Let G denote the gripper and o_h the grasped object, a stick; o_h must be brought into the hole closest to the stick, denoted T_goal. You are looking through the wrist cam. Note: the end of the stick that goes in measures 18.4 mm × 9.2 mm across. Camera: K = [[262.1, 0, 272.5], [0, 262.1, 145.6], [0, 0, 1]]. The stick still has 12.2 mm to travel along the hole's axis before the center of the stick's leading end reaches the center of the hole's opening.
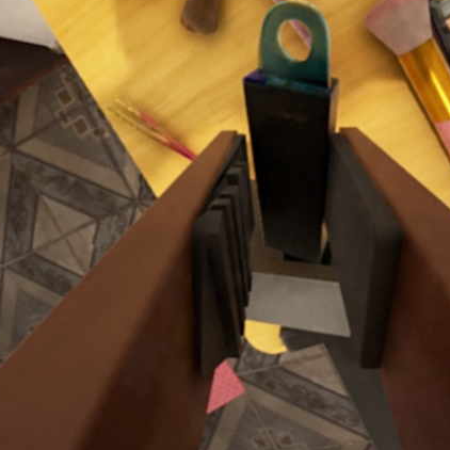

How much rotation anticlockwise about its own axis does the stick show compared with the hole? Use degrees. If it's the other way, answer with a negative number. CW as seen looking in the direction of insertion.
-13
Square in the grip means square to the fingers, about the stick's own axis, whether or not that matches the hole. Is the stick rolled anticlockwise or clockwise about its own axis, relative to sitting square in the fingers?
Clockwise
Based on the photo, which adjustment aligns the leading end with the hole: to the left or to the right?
Right
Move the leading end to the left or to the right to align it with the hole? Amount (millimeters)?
4 mm right
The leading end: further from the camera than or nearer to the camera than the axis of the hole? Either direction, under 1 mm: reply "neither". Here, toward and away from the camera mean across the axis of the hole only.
Nearer
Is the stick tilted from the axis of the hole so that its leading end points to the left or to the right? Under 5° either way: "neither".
neither
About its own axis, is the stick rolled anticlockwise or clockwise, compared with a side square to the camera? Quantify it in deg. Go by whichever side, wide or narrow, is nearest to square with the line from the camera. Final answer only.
19° clockwise
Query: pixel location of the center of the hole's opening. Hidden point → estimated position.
(306, 250)
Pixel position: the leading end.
(295, 243)
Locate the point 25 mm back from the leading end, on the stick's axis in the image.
(294, 184)
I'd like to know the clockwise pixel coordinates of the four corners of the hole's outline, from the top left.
(282, 236), (332, 241), (333, 266), (278, 259)
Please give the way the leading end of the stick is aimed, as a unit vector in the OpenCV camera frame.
[0.05, 0.83, 0.55]
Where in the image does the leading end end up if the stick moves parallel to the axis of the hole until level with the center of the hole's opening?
(295, 266)
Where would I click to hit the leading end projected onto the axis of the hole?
(306, 227)
